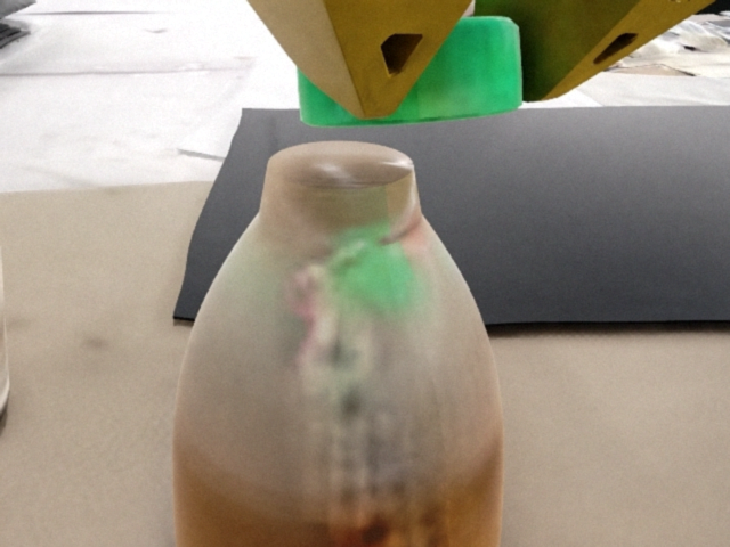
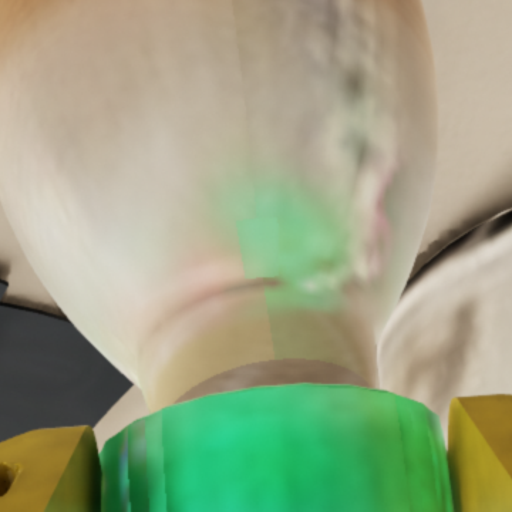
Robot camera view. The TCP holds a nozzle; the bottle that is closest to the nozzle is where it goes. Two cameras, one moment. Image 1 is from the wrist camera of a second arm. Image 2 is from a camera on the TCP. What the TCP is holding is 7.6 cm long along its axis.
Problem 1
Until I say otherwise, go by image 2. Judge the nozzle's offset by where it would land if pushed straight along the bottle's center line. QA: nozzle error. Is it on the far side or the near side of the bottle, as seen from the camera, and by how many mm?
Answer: Near side, 14.7 mm

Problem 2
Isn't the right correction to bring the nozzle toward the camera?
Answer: No

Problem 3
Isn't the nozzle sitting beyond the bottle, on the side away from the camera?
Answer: No

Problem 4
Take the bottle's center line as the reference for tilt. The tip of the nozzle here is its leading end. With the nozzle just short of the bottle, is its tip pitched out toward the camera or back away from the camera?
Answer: Out toward the camera

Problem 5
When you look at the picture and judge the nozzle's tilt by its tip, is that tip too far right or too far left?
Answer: The tip is too far right.

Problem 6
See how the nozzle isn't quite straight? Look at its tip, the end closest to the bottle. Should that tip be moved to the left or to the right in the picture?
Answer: Left
